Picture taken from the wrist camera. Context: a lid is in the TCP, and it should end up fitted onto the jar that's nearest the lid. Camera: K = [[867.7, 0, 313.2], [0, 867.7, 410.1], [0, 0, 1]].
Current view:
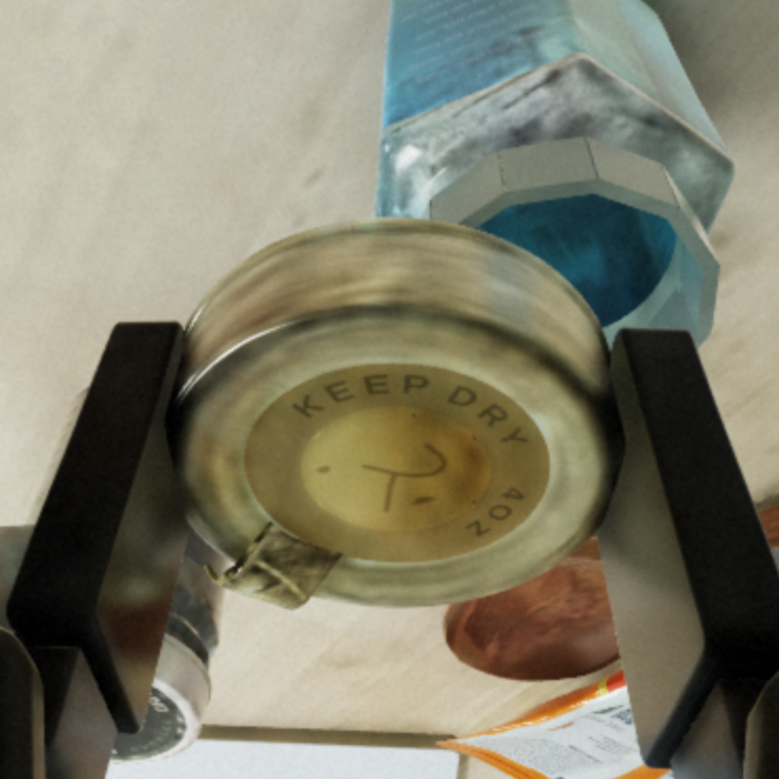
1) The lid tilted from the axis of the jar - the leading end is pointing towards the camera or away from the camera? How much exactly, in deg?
Towards, 1 degree
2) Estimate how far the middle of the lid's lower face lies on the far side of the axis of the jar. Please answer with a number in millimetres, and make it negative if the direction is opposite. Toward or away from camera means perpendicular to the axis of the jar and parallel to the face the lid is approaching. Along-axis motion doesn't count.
-10.5
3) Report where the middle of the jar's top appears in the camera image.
(555, 319)
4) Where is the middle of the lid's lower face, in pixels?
(389, 399)
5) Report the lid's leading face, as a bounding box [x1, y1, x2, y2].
[177, 214, 610, 529]
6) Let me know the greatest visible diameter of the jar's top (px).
322 px
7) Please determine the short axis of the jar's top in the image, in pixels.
240 px
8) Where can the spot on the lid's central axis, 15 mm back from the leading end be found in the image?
(388, 501)
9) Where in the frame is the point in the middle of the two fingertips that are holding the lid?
(390, 375)
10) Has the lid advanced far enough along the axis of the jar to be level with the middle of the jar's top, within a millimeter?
No
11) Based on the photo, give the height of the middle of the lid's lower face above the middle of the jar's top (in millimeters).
24.3 mm
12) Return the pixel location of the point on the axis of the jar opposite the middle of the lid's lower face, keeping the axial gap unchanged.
(580, 446)
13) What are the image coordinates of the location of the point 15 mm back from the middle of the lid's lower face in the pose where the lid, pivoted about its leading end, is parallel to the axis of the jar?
(387, 499)
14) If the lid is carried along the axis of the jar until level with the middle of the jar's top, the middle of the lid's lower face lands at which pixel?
(391, 275)
